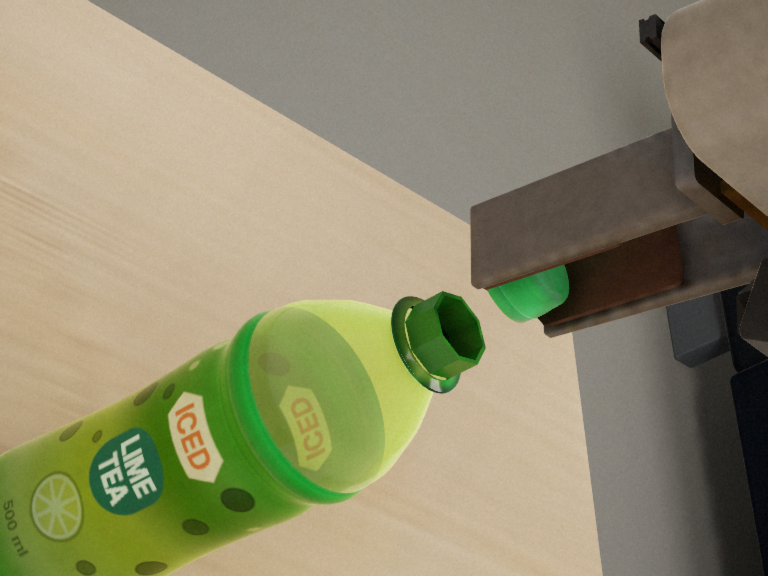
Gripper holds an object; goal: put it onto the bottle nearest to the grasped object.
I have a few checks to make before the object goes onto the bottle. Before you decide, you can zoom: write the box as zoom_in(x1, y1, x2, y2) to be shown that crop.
zoom_in(350, 170, 570, 390)
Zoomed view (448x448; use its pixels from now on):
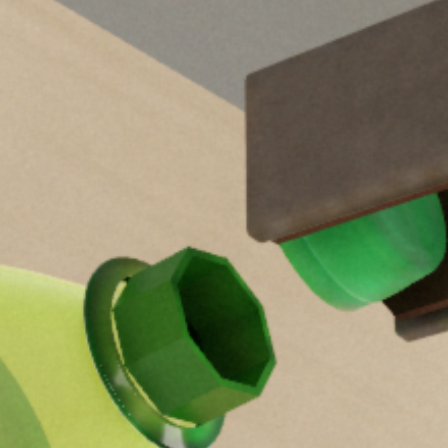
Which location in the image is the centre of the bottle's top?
(224, 321)
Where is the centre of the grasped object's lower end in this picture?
(310, 223)
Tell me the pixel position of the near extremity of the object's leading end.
(276, 240)
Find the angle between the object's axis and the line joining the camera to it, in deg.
68 degrees
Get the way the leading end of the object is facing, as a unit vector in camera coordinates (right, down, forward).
[-0.80, 0.43, 0.42]
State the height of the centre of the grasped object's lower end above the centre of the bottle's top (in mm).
18.0 mm
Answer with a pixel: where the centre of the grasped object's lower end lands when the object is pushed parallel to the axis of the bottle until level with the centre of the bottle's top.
(217, 271)
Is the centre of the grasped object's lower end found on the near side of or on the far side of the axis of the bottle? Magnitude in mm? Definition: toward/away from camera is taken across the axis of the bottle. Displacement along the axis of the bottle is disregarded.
far side, 4.9 mm
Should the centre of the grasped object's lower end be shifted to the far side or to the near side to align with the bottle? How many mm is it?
near side, 4.9 mm
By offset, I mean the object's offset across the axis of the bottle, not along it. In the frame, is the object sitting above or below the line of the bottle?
Above
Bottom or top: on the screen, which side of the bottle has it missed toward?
top
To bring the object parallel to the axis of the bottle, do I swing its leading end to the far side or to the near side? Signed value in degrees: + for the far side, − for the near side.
7
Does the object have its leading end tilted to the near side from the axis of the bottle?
yes
